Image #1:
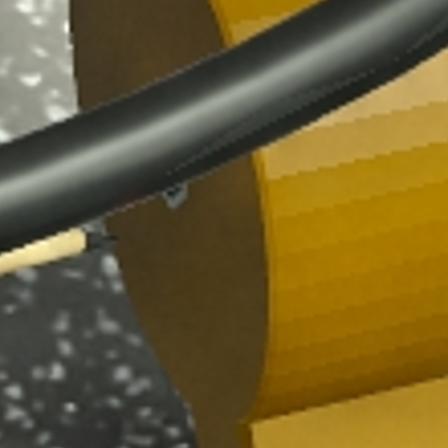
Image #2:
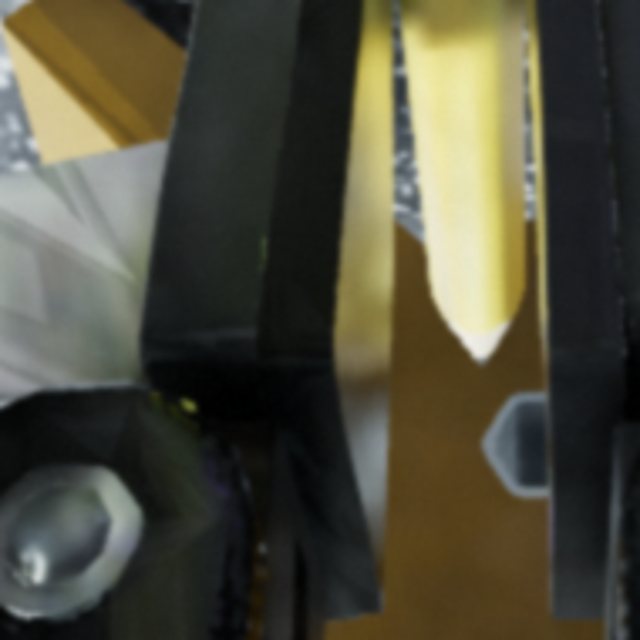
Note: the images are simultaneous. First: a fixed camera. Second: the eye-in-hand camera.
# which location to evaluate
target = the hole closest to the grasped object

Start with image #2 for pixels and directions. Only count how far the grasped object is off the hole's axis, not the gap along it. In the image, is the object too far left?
Yes

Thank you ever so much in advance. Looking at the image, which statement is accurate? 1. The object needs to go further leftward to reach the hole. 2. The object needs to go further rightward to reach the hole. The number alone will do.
2

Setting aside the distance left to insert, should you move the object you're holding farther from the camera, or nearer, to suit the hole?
Nearer

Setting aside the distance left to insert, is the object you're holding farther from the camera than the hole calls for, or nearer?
Farther

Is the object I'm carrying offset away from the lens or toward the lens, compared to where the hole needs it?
It's offset away from the lens.

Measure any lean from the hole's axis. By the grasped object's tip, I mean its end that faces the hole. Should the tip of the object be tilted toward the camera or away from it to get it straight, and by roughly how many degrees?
Toward the camera, 14°
